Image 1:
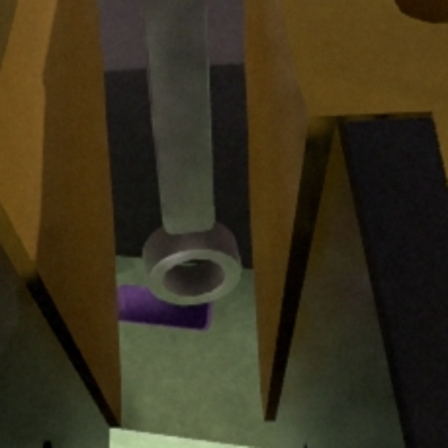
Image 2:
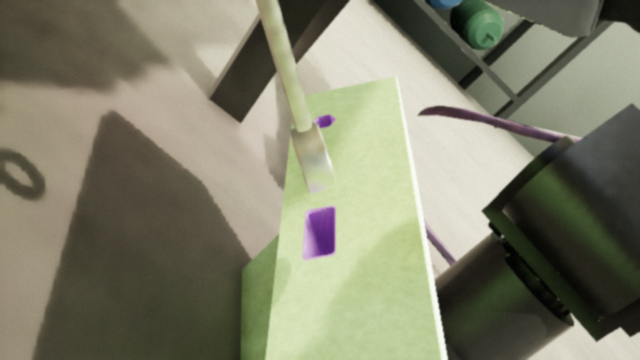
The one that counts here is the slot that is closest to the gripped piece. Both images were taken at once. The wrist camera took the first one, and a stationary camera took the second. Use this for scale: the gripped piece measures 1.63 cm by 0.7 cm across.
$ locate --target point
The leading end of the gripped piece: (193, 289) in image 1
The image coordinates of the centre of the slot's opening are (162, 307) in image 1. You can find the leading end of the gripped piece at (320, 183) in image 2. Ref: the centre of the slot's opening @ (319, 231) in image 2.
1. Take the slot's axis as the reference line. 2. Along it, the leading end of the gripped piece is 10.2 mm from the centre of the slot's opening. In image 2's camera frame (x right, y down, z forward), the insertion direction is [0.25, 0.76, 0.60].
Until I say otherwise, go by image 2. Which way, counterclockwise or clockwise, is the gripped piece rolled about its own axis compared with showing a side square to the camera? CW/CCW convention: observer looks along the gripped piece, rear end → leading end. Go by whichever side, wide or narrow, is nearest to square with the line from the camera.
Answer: Counterclockwise
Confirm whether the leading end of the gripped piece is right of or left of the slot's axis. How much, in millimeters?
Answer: Right, 3.9 mm
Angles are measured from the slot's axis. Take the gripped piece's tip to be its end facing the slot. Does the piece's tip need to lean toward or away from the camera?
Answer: It needs to lean toward the camera.
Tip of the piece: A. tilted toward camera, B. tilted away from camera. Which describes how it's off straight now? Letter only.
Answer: B
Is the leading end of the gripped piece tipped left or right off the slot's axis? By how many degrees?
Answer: Left, 1.1°
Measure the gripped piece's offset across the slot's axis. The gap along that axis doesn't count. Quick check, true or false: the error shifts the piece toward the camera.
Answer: False
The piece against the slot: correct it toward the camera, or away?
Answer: toward the camera
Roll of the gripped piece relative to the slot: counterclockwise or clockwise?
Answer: Counterclockwise
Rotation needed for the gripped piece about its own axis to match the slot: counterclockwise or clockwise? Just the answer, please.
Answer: Clockwise
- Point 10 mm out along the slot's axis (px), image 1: (160, 275)
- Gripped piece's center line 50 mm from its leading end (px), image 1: (178, 78)
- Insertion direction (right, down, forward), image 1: [0.08, 0.74, 0.67]
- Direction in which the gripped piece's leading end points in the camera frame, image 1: [0.11, 0.72, 0.68]
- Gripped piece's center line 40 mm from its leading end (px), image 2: (277, 37)
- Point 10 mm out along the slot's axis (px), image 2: (309, 201)
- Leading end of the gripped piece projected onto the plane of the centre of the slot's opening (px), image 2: (329, 213)
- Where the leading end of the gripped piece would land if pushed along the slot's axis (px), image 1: (193, 322)
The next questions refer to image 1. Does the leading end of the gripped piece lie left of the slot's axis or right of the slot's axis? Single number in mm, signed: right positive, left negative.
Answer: 5.7
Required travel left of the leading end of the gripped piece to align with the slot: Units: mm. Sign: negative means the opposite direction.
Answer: 5.7
